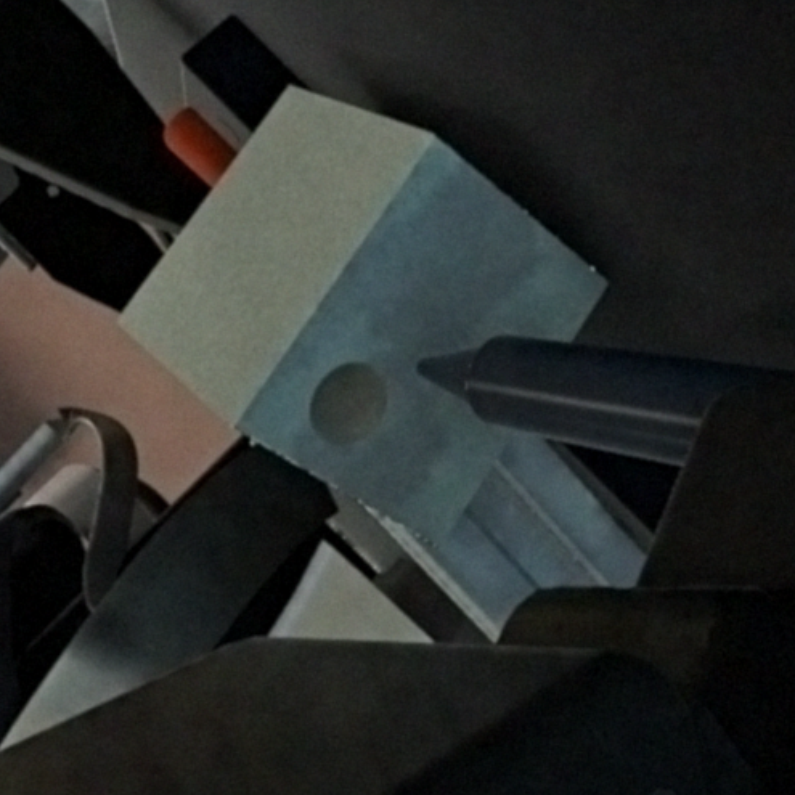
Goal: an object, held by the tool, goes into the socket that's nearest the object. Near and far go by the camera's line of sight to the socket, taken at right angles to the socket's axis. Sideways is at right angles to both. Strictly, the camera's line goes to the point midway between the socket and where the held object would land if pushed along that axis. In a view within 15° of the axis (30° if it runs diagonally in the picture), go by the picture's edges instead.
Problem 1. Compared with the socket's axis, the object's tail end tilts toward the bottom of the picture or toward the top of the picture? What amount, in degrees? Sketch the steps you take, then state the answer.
Leading end at x=421, y=367
30 mm back along its center line: x=603, y=397
If it were straight, that would be at x=571, y=460
The difference has a component of 70.9 px toward the top of the picture
At about 10.18 px/mm, that's 70.9 / 10.18 = 7.0 mm
Its tail end leans asin(7.0 / 30) = 13° that way, so its leading end points toward the bottom of the picture
Final answer: 13° up
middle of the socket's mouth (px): x=349, y=403
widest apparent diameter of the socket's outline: 89 px
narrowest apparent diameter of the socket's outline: 71 px
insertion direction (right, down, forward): [-0.58, -0.15, 0.80]
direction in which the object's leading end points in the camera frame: [-0.69, 0.04, 0.73]
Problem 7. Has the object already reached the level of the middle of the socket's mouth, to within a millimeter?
no
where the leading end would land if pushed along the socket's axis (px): x=363, y=330
